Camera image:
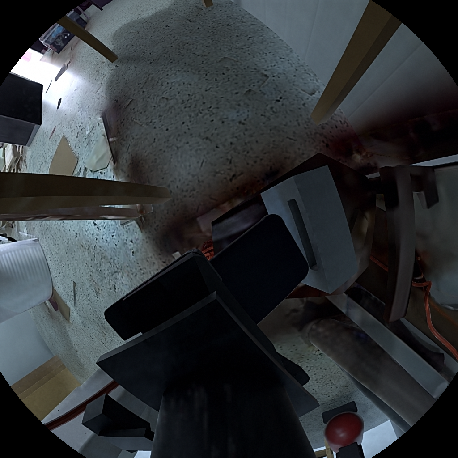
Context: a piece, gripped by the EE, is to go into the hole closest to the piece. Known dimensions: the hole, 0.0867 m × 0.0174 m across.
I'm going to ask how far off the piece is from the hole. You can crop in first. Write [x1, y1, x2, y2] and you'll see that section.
[200, 150, 370, 320]
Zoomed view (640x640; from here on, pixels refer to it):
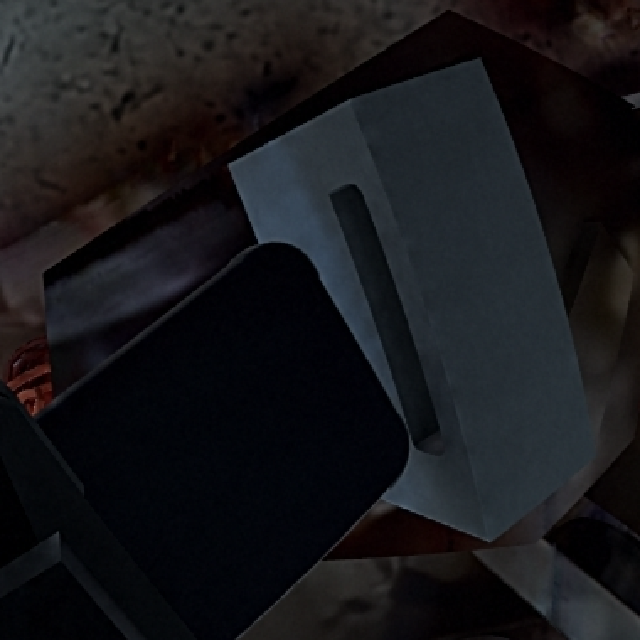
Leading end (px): (353, 345)
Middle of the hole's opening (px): (391, 325)
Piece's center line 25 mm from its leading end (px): (295, 400)
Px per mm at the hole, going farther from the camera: 1.8
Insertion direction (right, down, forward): [0.90, -0.38, 0.21]
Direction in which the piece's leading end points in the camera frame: [0.77, -0.56, 0.30]
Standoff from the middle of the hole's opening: 14.6 mm
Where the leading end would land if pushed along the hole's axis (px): (391, 325)

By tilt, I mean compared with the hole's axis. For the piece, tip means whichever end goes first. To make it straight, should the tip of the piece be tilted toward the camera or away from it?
The tip should be tilted 3° toward the camera.

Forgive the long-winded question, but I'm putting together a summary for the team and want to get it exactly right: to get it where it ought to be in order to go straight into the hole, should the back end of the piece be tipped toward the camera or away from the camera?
Away

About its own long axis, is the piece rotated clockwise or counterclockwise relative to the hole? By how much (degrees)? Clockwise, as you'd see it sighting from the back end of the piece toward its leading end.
0 degrees

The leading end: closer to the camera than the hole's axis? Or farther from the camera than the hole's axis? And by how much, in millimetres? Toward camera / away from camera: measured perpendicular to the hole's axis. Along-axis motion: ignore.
0.3 mm farther

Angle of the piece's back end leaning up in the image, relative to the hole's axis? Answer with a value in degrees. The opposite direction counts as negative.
-14

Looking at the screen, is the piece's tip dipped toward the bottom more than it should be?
No
